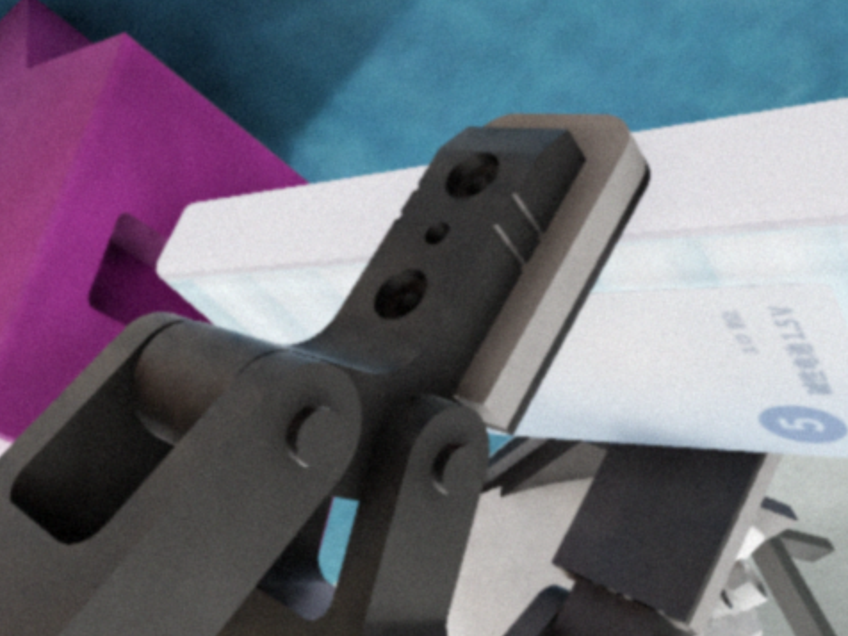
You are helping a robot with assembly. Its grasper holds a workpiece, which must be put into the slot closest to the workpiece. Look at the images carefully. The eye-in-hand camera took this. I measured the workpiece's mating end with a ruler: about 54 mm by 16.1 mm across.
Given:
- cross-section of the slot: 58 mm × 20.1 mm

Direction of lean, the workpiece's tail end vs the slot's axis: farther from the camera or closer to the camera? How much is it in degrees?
1° farther
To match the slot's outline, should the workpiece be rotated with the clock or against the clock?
against
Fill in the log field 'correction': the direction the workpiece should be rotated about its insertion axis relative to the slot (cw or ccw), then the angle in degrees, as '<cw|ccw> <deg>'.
ccw 9
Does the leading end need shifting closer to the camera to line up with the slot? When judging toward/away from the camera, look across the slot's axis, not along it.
No
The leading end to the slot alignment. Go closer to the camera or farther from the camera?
Farther
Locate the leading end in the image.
(259, 320)
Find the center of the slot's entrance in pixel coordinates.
(210, 319)
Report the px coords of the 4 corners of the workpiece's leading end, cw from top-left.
(185, 201), (349, 359), (324, 423), (148, 271)
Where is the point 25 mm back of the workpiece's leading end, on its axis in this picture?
(362, 318)
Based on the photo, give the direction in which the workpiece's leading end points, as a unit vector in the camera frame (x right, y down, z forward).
[-0.73, 0.03, 0.68]
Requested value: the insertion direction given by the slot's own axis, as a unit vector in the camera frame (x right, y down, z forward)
[-0.72, 0.03, 0.69]
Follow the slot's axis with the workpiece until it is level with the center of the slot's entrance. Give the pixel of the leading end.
(196, 321)
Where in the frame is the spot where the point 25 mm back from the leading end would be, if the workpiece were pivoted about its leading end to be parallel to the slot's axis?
(361, 318)
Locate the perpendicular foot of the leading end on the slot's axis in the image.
(273, 317)
